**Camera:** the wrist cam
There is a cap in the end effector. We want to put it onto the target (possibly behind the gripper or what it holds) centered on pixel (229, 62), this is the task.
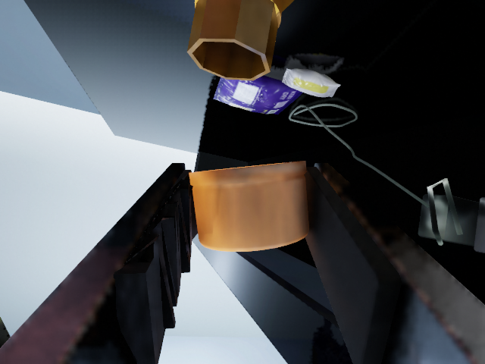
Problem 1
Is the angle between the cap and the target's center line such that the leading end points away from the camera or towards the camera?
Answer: Towards

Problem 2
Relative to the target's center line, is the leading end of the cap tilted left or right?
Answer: Left

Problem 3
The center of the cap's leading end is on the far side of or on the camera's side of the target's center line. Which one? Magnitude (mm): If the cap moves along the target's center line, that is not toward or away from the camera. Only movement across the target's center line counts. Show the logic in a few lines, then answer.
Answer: Leading end at x=246, y=166, target at x=229, y=62
Gap along the axis ≈ 31.4 mm
Pushed straight on, it lands at x=266, y=55
Its miss has a component of 14.5 px towards the camera
Scale that way ≈ 1.68 px/mm
Offset = 14.5 / 1.68 = 8.6 mm
Answer: 8.6 mm to the camera's side

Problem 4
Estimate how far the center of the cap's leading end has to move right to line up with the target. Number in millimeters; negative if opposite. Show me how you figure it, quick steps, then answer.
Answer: Leading end at x=246, y=166, target at x=229, y=62
Gap along the axis ≈ 31.4 mm
Pushed straight on, it lands at x=266, y=55
Its miss has a component of 35.5 px right
Scale that way ≈ 3.45 px/mm
Offset = 35.5 / 3.45 = 10.3 mm
Answer: -10.3
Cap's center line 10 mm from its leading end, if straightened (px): x=240, y=203
